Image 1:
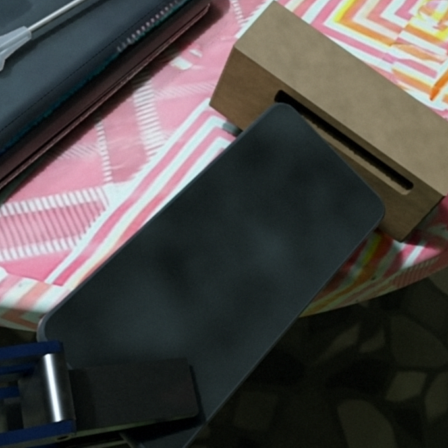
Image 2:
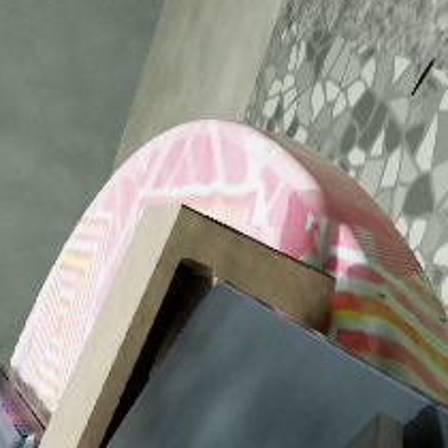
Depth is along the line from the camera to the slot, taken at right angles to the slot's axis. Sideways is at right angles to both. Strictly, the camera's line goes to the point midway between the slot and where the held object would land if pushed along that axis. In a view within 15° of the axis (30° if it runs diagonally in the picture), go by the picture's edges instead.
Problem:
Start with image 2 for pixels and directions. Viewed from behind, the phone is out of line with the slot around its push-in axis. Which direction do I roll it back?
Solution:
Counterclockwise

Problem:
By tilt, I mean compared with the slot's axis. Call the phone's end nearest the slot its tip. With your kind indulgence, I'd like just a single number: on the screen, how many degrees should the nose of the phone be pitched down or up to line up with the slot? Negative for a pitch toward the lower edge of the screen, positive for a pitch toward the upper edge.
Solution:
-7°

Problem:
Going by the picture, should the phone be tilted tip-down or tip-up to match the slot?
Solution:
tip-down

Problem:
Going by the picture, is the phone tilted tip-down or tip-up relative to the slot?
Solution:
tip-up
